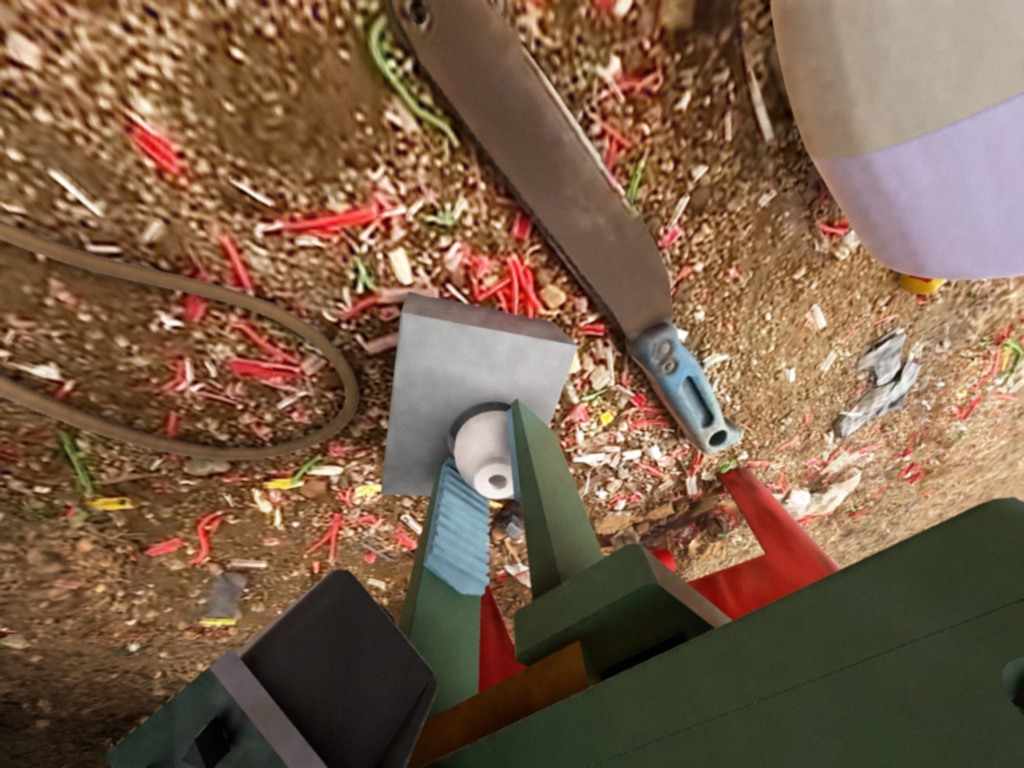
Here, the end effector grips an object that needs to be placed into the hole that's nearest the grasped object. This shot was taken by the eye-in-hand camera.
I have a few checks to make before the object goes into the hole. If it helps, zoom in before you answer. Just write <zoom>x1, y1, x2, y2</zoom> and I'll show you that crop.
<zoom>400, 370, 550, 520</zoom>
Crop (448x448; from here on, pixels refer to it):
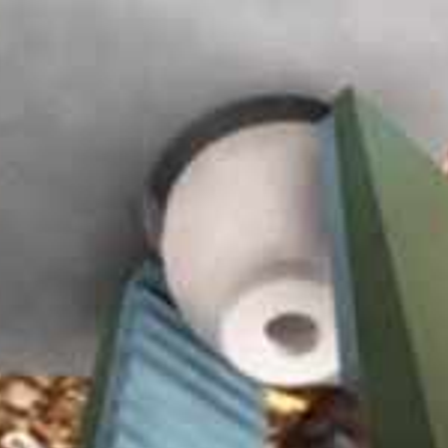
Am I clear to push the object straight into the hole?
No. Tilt the object's tail end 7 degrees right and 2 degrees away from the camera, pivoting on its leading end. Shift the object 1.9 mm left and 1.0 mm toward the camera. Then slide it straight in.
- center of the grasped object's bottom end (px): (286, 222)
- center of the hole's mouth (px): (268, 200)
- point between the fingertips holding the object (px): (287, 241)
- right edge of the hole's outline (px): (387, 170)
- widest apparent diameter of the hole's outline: 249 px
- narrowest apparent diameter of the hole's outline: 196 px
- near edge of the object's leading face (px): (264, 122)
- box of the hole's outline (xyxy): [142, 94, 388, 295]
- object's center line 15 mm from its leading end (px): (289, 293)
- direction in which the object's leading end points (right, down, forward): [-0.07, -0.46, 0.89]
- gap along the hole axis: 4.5 mm
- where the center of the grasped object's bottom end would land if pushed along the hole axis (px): (282, 203)
